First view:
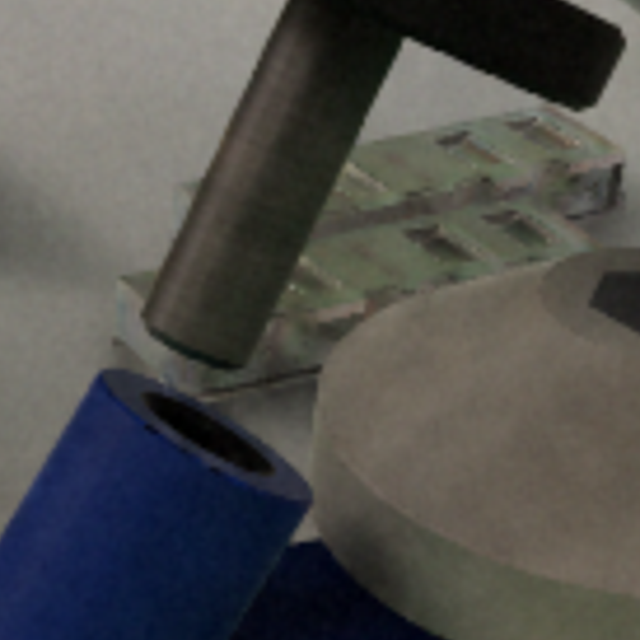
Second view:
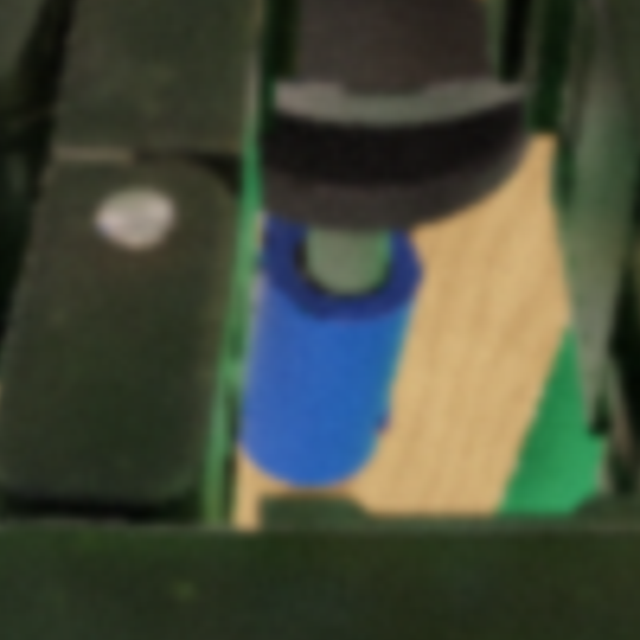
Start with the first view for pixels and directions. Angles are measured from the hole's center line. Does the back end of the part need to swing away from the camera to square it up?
No
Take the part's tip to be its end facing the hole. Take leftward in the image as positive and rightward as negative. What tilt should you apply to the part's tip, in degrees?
4.5°
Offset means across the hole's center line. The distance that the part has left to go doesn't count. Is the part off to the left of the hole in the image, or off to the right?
It's off to the left.
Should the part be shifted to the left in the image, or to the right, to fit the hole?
It should be shifted to the right.
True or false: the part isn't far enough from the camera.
True
